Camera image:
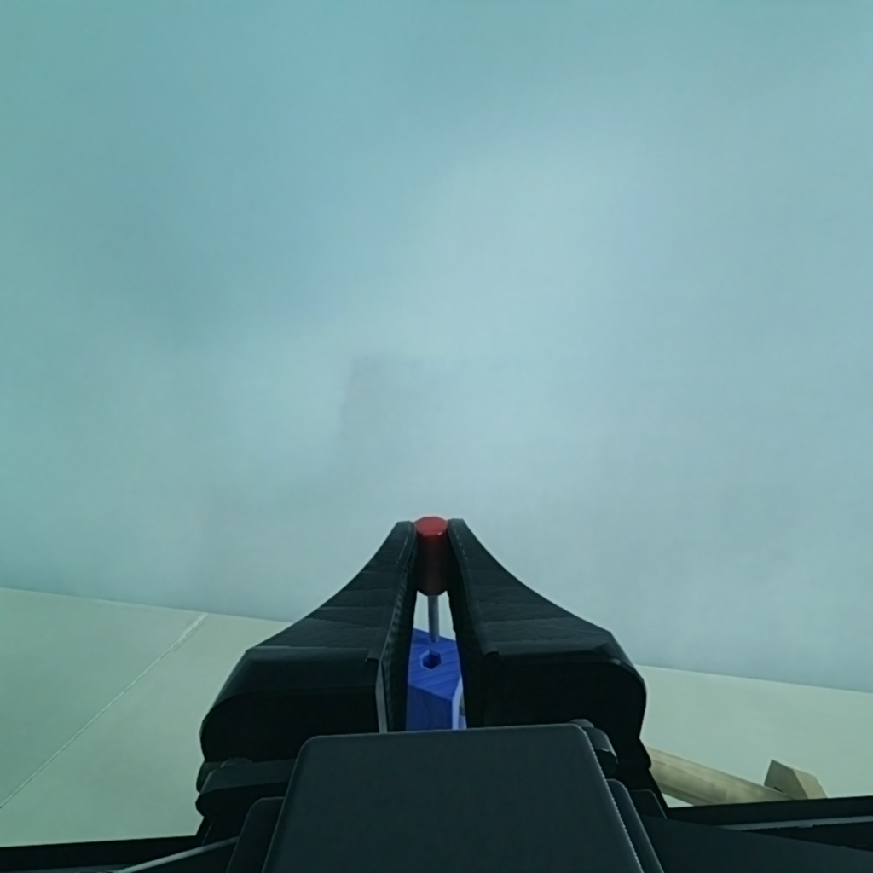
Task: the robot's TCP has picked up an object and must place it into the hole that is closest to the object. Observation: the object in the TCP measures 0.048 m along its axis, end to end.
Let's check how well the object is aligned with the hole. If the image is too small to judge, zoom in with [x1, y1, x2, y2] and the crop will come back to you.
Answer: [370, 550, 490, 670]
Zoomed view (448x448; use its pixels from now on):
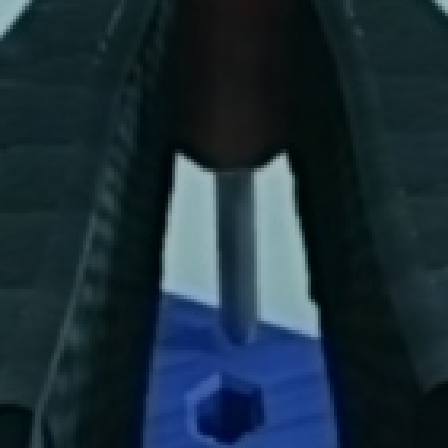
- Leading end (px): [239, 339]
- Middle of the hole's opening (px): [225, 408]
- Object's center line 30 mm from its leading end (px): [231, 76]
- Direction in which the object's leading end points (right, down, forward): [0.03, 0.97, 0.23]
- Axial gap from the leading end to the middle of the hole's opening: 1 mm
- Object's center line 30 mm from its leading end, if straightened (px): [234, 79]
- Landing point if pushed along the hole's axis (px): [240, 349]
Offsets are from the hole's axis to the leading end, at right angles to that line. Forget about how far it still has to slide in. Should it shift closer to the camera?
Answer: Yes
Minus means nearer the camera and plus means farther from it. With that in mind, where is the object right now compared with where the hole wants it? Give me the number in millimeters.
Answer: +7 mm
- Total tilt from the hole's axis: 1°
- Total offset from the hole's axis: 7 mm
